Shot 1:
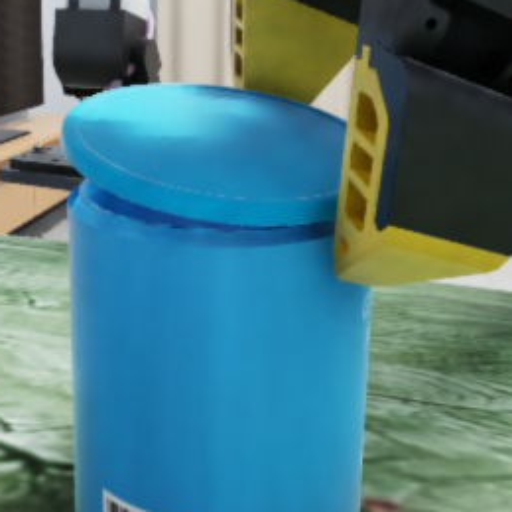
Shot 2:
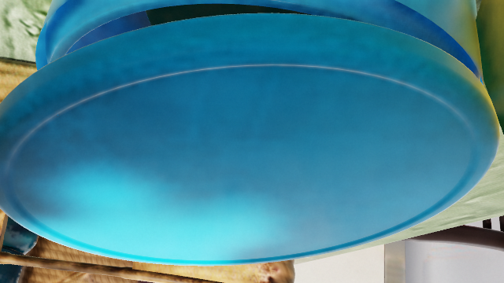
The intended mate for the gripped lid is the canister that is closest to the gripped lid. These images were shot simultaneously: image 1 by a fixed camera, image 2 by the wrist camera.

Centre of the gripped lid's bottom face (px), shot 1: (226, 147)
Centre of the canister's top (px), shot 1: (224, 183)
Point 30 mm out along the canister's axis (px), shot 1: (226, 89)
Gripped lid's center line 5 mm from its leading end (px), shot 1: (228, 132)
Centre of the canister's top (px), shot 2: (253, 132)
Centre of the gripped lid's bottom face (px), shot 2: (244, 178)
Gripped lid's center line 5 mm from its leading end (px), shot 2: (246, 200)
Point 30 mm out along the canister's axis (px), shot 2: (236, 265)
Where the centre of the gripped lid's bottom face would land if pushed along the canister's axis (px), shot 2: (250, 131)
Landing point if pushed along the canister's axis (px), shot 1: (225, 182)
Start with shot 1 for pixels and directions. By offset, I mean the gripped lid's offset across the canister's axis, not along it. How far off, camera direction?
0.6 mm too far from the camera.
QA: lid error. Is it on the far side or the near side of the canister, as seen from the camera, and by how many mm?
Far side, 0.6 mm
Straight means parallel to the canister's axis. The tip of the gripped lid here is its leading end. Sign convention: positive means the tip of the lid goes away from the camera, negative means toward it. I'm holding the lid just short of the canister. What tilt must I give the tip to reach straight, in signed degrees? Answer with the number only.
-10
